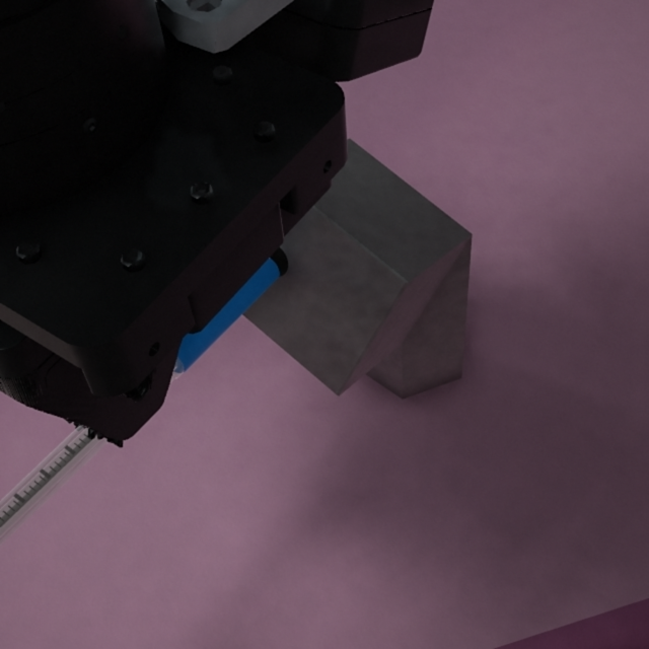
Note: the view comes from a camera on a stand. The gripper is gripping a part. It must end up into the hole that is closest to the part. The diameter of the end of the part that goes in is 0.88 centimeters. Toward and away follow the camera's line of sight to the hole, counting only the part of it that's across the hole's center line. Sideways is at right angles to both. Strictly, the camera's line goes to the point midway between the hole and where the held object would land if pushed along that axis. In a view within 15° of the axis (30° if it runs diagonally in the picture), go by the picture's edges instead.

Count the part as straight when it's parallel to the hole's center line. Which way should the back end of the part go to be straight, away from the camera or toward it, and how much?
Toward the camera, 13 degrees.

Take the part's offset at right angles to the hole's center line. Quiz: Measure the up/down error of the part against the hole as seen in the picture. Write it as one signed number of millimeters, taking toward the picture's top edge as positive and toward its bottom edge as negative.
-0.7 mm

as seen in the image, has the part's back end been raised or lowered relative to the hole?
it's been lowered.

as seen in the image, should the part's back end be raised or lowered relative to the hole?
it should be raised.

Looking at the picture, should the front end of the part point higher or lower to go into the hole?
lower

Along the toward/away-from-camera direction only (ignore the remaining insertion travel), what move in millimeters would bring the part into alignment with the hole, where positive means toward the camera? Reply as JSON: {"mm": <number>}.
{"mm": 1.4}

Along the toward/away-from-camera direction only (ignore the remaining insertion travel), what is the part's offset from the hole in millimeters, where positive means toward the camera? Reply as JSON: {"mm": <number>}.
{"mm": -1.4}

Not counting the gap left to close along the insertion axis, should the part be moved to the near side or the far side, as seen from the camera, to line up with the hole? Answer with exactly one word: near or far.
near
